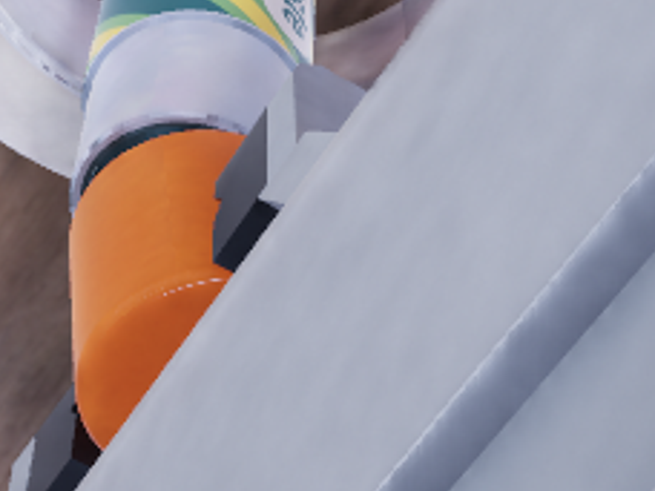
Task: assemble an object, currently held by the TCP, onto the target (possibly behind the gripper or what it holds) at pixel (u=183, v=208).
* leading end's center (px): (199, 238)
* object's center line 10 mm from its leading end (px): (206, 296)
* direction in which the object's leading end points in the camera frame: [-0.13, -0.53, 0.84]
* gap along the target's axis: 5.8 mm
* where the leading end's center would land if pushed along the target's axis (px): (202, 204)
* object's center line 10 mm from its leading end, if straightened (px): (192, 300)
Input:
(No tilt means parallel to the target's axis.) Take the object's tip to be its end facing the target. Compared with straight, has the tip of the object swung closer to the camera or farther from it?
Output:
farther
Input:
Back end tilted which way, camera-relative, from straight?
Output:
Toward the camera.
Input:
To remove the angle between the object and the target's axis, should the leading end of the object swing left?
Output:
no
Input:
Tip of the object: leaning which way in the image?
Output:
Left
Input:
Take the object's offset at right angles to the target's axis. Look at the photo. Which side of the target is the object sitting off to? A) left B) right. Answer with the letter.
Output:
B
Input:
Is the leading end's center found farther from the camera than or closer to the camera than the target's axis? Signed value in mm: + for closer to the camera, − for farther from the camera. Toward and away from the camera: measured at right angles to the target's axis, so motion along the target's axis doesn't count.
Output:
0.7
